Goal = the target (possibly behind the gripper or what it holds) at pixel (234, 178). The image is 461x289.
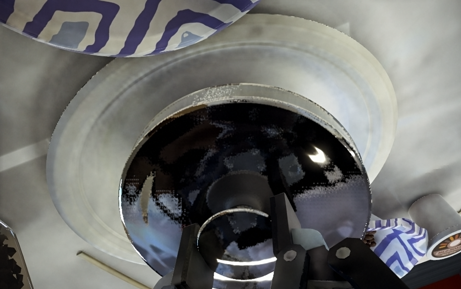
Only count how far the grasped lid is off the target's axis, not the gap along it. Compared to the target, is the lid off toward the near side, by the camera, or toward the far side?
Toward the near side, 27.7 mm.
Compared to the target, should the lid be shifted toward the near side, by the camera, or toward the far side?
Toward the far side, 27.7 mm.
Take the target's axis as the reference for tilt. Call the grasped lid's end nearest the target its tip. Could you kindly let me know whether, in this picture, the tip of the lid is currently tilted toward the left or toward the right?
The tip is tilted toward the right.
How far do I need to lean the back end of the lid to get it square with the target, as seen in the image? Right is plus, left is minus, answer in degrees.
12°
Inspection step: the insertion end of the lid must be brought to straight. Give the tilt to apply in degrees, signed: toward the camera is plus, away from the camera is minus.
20°
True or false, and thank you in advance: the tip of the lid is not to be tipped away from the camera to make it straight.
True
